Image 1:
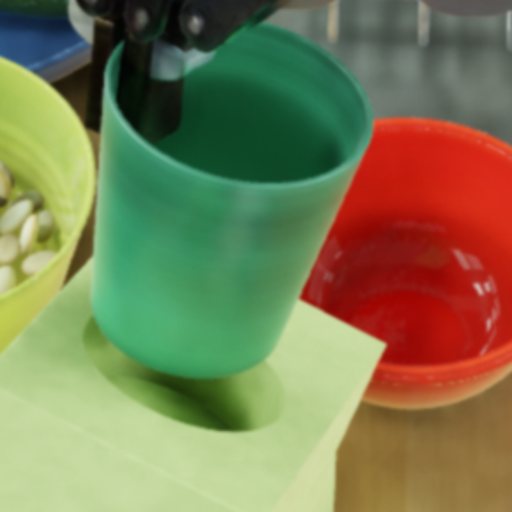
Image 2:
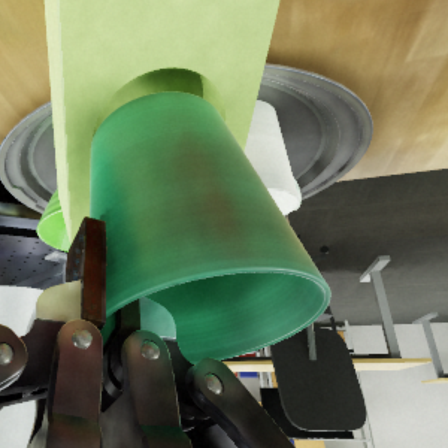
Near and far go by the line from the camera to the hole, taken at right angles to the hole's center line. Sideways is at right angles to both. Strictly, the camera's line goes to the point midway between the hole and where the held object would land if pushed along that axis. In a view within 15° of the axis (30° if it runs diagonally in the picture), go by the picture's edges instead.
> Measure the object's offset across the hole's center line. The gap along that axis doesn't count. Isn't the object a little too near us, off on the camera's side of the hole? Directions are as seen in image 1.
No

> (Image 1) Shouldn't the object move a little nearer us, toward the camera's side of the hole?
Yes

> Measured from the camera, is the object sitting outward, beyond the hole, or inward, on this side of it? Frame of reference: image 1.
Outward

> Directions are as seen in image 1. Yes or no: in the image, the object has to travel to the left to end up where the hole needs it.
No

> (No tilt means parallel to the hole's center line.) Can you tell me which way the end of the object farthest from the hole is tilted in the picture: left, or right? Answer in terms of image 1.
Left

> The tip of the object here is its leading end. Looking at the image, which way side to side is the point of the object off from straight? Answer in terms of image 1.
Right

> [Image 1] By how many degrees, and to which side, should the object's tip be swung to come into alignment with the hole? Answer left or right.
7 degrees, left

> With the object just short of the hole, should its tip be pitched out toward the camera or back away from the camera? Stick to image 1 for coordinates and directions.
Out toward the camera

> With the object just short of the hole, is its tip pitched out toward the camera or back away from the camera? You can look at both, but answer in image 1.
Back away from the camera

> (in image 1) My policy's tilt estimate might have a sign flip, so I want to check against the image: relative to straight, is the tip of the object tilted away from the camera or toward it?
The tip is tilted away from the camera.
